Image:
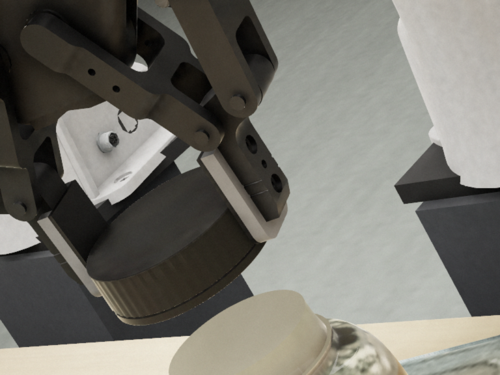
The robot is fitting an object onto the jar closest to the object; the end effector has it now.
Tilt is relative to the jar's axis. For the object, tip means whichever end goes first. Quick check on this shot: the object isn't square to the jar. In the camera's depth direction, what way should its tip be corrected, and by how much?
Toward the camera, 4°

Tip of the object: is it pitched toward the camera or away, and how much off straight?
Away, 4°

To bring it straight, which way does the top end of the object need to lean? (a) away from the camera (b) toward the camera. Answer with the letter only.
a

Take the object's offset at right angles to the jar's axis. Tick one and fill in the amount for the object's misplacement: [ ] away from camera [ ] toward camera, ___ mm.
Toward camera, 4.6 mm

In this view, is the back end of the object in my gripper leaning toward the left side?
Yes

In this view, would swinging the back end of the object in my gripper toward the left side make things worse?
Yes
